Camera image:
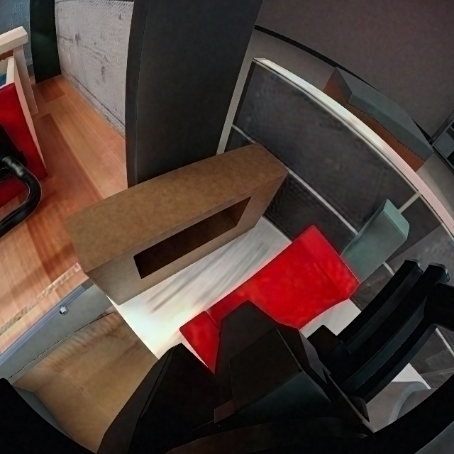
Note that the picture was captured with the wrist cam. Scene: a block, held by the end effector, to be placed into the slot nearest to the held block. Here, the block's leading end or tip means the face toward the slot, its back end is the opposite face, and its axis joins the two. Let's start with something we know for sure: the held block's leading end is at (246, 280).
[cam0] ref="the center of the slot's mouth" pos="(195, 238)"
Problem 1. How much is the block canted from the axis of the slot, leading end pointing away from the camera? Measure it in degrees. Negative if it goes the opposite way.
-2
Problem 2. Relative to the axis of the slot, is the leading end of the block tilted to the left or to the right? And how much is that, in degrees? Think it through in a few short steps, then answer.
Leading end at (246, 280)
20 mm back along its center line: (278, 320)
If it were straight, that would be at (278, 321)
The difference has a component of 0.8 px to the right
At about 2.67 px/mm, that's 0.8 / 2.67 = 0.3 mm
Its back end leans asin(0.3 / 20) = 1° that way, so its leading end points to the left
Answer: Left, 1°
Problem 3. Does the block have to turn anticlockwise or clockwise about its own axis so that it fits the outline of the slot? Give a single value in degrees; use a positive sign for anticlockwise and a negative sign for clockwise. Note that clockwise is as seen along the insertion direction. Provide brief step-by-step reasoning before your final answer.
Across its leading end, its midline runs from (179, 328) to (298, 237)
Matched to the slot, that would run from (179, 328) to (295, 241)
So it's rolled about 7° anticlockwise
Answer: -7
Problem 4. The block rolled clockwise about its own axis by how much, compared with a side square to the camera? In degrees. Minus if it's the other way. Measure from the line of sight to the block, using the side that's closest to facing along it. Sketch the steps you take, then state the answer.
Across its leading end, its midline runs from (179, 328) to (298, 237)
Square to the camera, that would run from (184, 326) to (306, 230)
So it's rolled about 18° clockwise
Answer: +18
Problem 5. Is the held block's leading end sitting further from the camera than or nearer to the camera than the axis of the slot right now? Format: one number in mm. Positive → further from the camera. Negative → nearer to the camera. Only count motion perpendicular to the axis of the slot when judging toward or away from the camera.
-15.4
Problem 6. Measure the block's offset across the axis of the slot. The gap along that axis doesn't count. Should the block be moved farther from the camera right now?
Yes
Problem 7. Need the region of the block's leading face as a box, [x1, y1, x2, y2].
[177, 223, 314, 328]
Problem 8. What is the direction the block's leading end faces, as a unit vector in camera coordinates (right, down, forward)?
[-0.61, -0.75, 0.25]
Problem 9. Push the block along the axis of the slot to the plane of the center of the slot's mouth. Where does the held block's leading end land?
(200, 218)
